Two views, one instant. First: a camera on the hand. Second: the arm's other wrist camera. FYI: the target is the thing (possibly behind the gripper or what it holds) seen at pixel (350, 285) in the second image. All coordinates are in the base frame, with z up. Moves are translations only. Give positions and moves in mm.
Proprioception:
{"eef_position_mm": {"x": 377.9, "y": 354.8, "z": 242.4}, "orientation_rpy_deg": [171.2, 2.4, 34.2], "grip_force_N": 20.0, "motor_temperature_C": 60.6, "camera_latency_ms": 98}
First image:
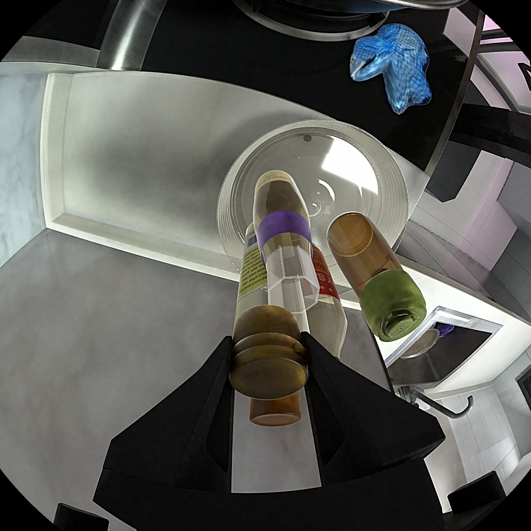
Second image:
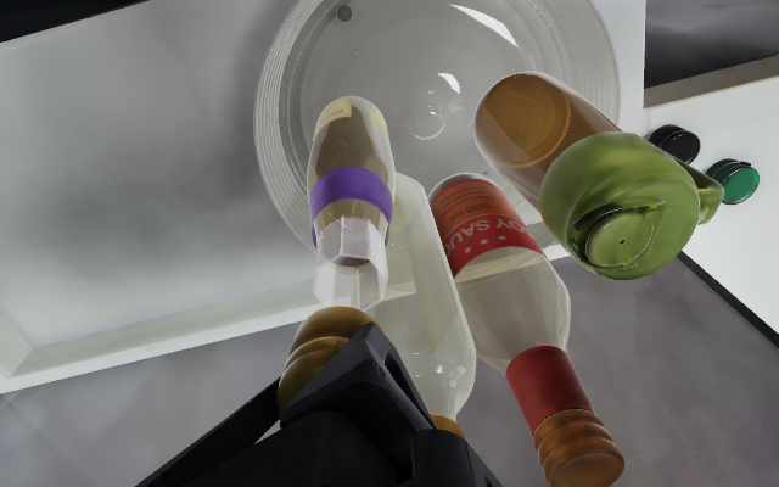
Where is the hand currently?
{"x": 377.9, "y": 354.8, "z": 242.4}
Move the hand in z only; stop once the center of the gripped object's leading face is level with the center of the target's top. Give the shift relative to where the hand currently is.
{"x": 0.0, "y": 0.0, "z": -10.3}
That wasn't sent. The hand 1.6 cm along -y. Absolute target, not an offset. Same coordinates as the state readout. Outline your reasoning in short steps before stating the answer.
Now at {"x": 377.9, "y": 354.8, "z": 242.4}
Move by {"x": 0.0, "y": -16.0, "z": 0.0}
x: 377.9 + 0.0 = 377.9
y: 354.8 - 16.0 = 338.8
z: 242.4 + 0.0 = 242.4
Answer: {"x": 377.9, "y": 338.8, "z": 242.4}
